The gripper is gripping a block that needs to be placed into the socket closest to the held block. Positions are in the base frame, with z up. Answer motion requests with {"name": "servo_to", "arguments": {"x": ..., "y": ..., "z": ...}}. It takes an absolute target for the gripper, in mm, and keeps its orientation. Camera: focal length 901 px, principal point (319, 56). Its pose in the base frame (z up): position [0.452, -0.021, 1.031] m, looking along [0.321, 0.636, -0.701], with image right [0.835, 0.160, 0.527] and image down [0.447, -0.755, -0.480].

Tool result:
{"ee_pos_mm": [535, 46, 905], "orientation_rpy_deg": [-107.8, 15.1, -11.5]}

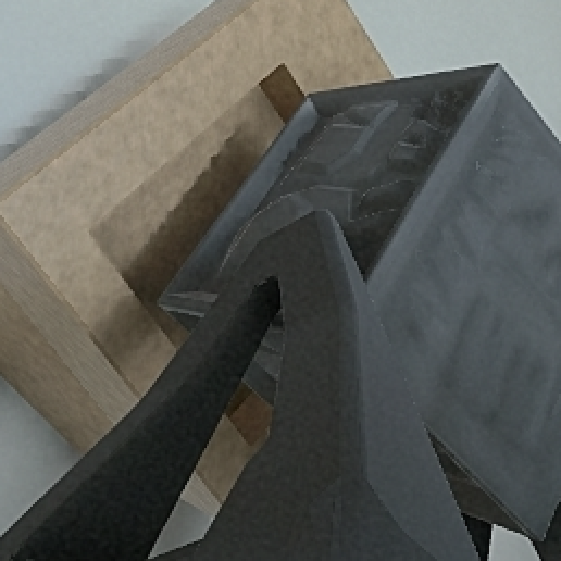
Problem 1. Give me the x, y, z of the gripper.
[535, 46, 905]

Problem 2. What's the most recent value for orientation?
[-107.8, 15.1, -11.5]
